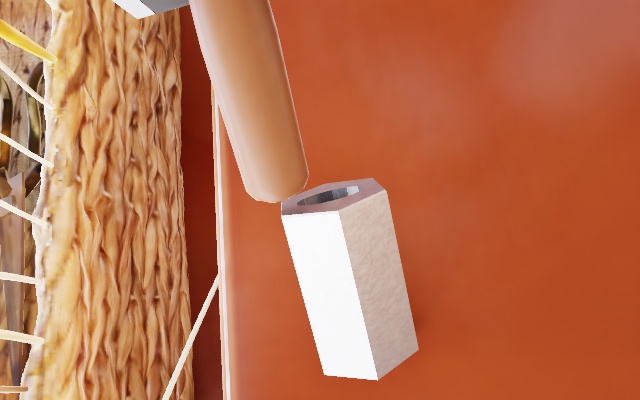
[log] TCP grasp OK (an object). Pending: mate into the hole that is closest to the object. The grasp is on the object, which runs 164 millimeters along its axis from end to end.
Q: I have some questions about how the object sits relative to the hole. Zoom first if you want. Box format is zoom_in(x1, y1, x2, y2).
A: zoom_in(100, 0, 470, 370)
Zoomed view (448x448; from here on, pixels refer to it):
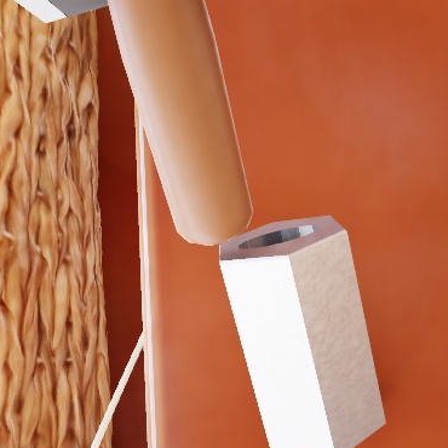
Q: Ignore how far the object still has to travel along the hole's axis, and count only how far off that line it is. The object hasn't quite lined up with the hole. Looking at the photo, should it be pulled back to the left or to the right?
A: It should be pulled back to the right.
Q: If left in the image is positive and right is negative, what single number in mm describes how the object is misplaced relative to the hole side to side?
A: +12.7 mm
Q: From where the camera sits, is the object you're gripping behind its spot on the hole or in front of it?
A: In front
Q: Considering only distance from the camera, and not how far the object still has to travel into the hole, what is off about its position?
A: It is too close to the camera
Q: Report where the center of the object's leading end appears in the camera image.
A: [219, 237]
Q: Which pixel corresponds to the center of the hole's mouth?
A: [278, 236]
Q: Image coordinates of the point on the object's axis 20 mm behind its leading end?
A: [195, 146]
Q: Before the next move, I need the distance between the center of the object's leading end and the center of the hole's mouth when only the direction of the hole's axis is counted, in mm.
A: 4.3
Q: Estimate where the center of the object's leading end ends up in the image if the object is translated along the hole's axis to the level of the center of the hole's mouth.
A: [224, 256]
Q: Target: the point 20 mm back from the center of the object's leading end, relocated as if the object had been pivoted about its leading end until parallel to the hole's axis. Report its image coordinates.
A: [195, 146]
